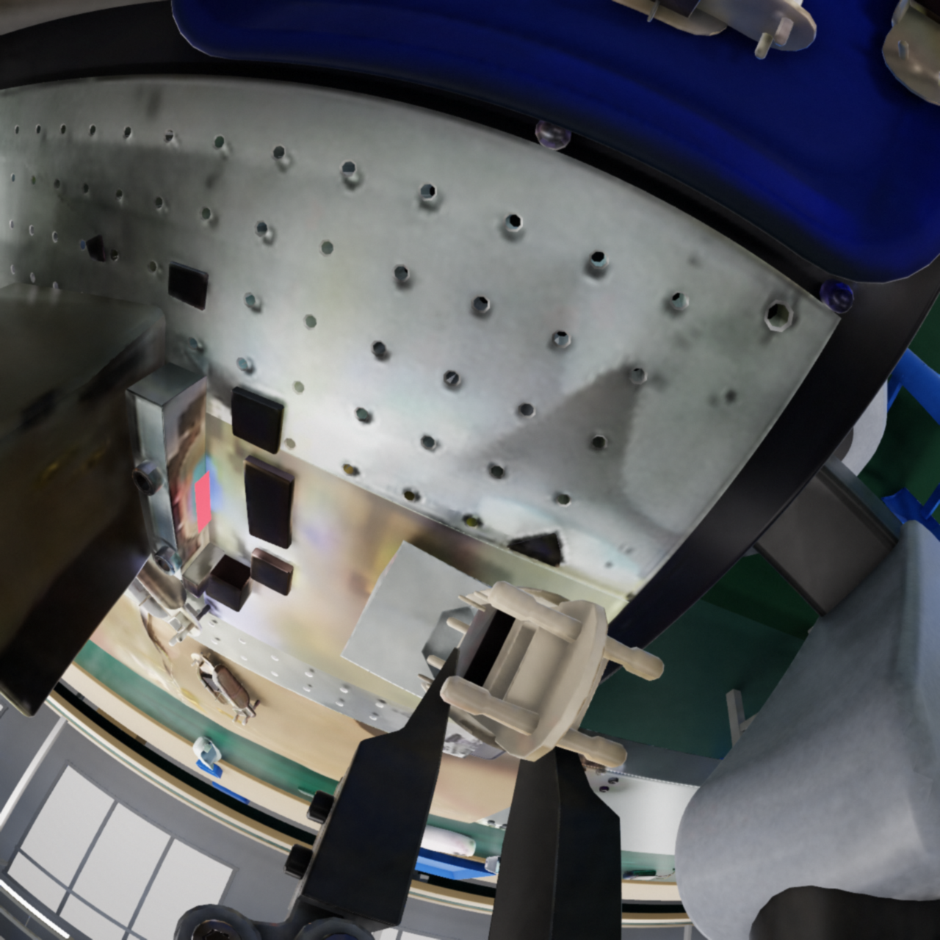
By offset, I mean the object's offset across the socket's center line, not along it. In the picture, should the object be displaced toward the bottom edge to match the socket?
No
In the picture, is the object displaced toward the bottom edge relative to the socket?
Yes
